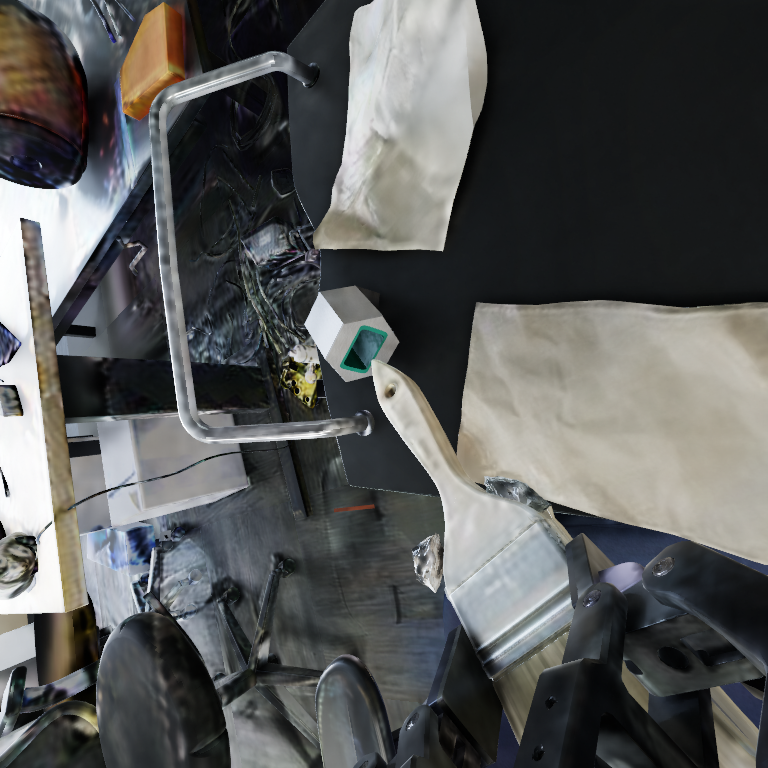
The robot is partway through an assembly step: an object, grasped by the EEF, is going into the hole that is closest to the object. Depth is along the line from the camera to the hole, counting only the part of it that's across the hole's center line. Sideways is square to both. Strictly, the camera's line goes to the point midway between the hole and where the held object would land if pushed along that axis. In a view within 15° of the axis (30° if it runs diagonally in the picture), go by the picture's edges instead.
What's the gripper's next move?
Tilt the object's back end 3.4 degrees right, pivoting on its leading end. Turn it 9.6 degrees counterclockwise, as seen from its back end. Shift the object 2.6 mm left and 4.5 mm towards the camera. Then slide it straight in.

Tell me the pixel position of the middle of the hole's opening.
(363, 350)

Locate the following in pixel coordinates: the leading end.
(378, 362)

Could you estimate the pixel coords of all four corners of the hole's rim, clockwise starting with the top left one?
(362, 328), (385, 335), (365, 370), (342, 365)

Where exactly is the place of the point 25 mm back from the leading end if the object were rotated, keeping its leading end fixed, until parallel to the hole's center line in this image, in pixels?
(397, 387)

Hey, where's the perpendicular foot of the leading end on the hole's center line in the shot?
(371, 360)

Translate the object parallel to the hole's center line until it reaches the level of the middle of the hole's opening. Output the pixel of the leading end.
(370, 352)
